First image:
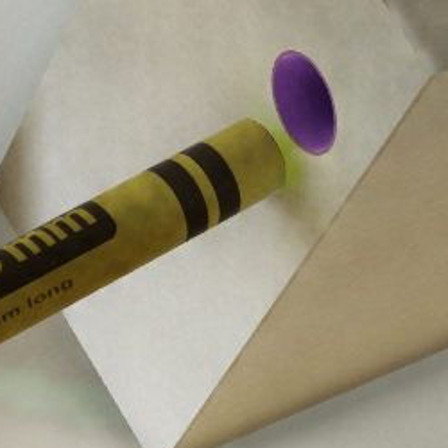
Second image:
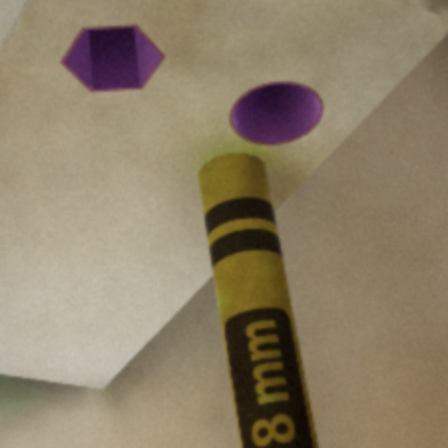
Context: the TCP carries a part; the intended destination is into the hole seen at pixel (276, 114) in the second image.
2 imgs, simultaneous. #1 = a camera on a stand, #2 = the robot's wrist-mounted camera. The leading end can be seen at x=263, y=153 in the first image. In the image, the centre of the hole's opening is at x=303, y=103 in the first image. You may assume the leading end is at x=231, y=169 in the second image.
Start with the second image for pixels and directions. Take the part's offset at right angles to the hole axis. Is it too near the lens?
No

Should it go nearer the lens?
Yes

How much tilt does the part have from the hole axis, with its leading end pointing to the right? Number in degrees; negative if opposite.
-1
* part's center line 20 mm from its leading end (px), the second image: x=258, y=325

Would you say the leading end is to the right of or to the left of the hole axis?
left
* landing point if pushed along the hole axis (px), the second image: x=230, y=163

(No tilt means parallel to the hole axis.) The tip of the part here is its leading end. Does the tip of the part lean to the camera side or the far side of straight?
It leans to the camera side, by 7°.

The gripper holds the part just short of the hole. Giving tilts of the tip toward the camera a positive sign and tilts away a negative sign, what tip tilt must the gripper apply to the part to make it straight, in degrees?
-7°
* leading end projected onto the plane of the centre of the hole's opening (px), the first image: x=270, y=151
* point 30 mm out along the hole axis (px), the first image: x=45, y=197
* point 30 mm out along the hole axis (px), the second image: x=319, y=347
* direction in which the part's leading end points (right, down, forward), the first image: [0.76, -0.48, 0.44]
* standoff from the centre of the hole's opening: 1 mm

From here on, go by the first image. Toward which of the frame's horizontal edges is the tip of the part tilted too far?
Toward the top edge

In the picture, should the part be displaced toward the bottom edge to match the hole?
No
